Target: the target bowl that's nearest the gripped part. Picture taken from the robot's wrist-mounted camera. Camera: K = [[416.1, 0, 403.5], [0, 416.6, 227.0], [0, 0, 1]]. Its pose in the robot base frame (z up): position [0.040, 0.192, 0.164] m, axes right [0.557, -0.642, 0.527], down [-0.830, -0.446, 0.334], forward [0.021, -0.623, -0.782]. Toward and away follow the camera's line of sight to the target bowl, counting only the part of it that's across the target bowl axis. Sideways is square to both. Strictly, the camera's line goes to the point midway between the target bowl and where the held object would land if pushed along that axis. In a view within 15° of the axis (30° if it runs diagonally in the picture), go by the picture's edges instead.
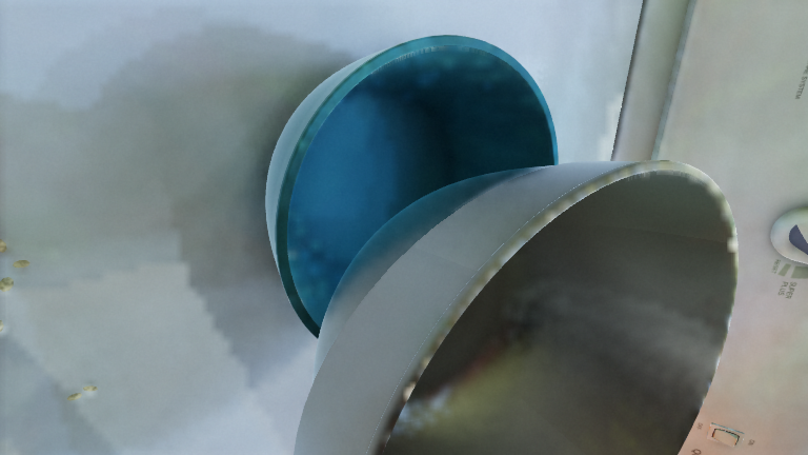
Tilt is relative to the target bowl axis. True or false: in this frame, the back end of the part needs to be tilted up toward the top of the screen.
False
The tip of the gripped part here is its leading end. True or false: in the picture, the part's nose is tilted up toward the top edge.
False
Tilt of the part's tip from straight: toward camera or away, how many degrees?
Away, 2°
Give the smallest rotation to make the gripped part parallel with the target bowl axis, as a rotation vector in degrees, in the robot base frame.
[2, -2, 0]
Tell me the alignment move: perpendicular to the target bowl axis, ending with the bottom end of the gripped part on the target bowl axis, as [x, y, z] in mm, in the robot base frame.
[27.7, 4.2, 0.0]
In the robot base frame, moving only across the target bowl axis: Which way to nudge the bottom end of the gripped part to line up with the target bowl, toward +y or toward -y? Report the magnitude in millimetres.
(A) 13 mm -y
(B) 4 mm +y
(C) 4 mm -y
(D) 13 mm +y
B
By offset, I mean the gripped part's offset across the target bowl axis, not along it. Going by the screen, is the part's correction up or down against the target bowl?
The correction is up on the screen.
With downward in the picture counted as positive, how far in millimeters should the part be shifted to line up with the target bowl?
-28 mm
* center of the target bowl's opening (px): [444, 218]
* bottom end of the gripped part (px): [431, 308]
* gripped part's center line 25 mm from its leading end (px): [482, 347]
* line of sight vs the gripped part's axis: 46°
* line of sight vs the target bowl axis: 43°
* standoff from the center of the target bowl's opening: 15 mm
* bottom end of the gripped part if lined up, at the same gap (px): [471, 232]
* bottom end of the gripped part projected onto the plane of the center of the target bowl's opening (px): [408, 288]
